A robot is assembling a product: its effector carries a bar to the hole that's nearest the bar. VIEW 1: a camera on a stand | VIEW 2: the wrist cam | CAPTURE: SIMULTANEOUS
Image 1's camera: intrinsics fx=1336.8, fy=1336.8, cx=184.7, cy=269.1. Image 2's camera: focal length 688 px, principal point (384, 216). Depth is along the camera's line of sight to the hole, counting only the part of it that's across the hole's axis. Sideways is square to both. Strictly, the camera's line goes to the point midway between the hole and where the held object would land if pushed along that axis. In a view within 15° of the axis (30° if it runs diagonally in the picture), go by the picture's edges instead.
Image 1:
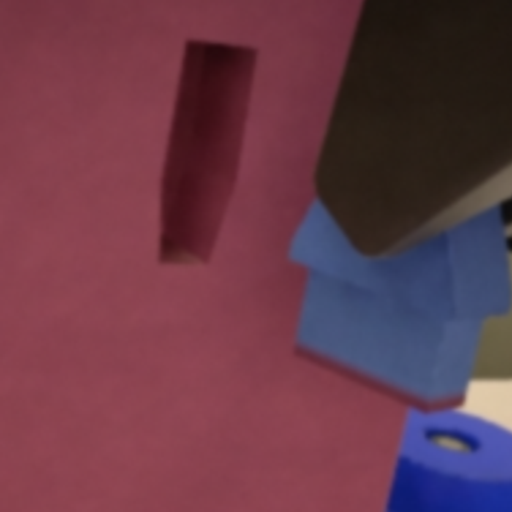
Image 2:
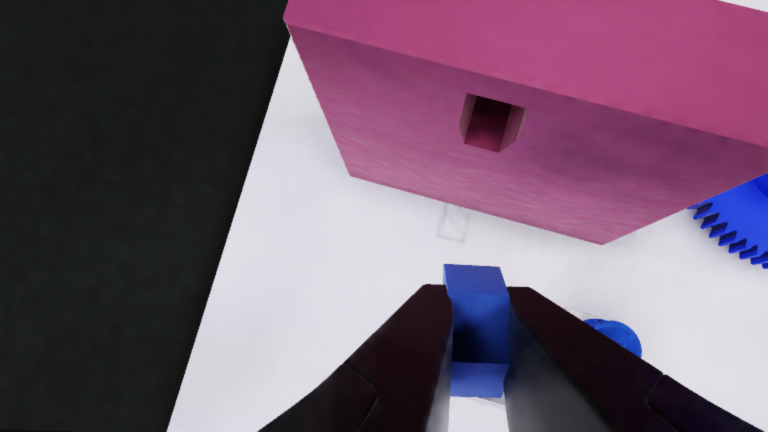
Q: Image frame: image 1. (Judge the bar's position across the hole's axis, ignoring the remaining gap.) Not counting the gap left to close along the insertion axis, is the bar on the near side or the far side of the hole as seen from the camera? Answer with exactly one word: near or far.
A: far
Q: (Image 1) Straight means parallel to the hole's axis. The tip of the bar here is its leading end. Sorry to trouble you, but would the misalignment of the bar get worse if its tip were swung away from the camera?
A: No
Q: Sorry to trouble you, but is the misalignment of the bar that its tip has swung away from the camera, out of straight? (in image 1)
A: No
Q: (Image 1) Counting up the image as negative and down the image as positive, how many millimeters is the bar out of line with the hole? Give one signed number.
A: +1.3 mm
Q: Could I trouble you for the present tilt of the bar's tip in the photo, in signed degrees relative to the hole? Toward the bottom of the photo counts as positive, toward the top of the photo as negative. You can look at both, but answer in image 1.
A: +6.6°
